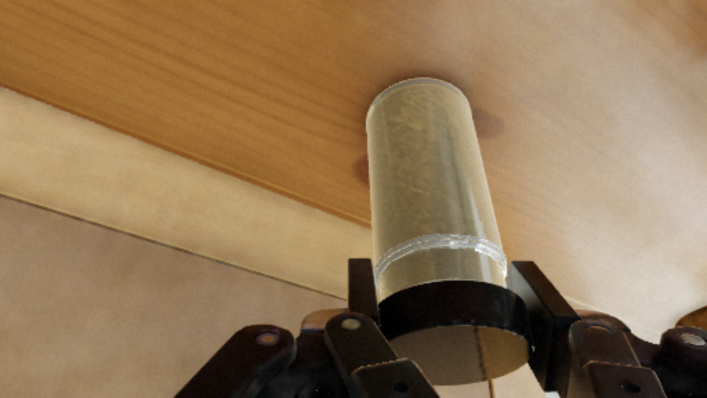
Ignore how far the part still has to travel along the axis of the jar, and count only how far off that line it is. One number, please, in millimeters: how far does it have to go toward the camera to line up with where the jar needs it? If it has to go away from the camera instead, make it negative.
-11 mm
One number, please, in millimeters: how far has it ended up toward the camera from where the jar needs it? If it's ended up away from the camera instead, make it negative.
+11 mm
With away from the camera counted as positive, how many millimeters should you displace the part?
11 mm
